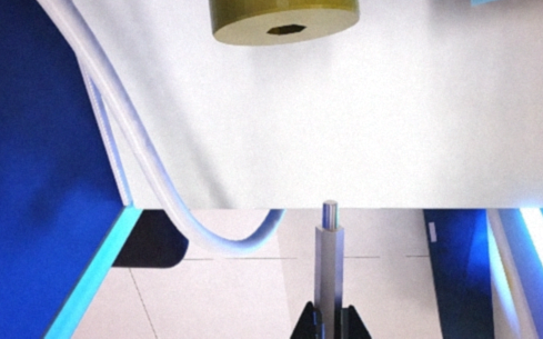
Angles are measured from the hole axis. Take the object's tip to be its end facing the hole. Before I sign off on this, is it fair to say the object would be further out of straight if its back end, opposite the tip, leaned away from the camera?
Yes
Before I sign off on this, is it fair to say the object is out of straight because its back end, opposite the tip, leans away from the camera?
Yes
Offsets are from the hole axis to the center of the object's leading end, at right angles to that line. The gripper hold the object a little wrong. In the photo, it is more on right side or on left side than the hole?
Right side
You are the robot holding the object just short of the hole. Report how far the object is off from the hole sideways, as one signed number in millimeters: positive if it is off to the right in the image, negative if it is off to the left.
+4.5 mm
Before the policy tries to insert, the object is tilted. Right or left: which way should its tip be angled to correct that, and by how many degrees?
Left, 8 degrees
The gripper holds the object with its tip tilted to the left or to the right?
The tip is tilted to the right.
